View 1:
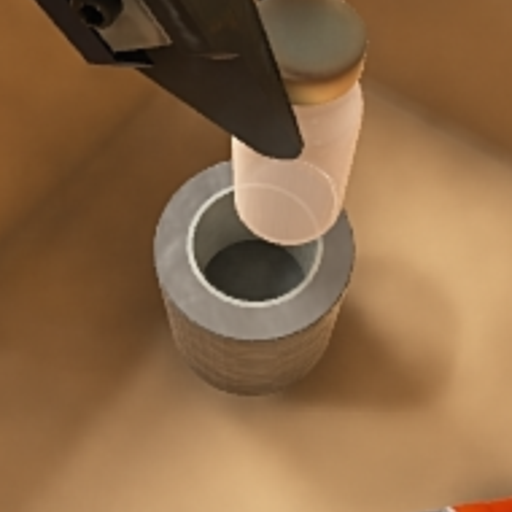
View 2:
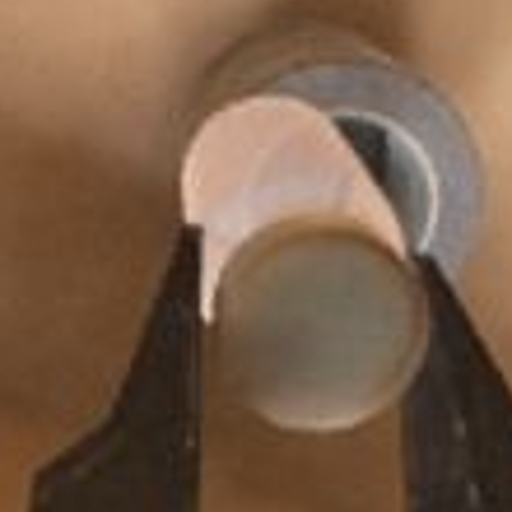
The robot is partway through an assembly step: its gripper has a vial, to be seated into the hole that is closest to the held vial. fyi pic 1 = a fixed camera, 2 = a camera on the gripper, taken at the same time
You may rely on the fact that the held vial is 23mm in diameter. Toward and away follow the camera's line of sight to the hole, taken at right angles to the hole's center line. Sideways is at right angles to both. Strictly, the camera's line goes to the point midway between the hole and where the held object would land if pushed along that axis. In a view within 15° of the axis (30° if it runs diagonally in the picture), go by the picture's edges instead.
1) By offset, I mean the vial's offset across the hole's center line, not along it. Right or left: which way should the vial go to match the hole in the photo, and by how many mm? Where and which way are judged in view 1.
Left, 6 mm
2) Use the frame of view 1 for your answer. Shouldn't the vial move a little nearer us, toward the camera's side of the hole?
Yes
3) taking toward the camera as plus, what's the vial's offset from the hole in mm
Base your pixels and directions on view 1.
-10 mm
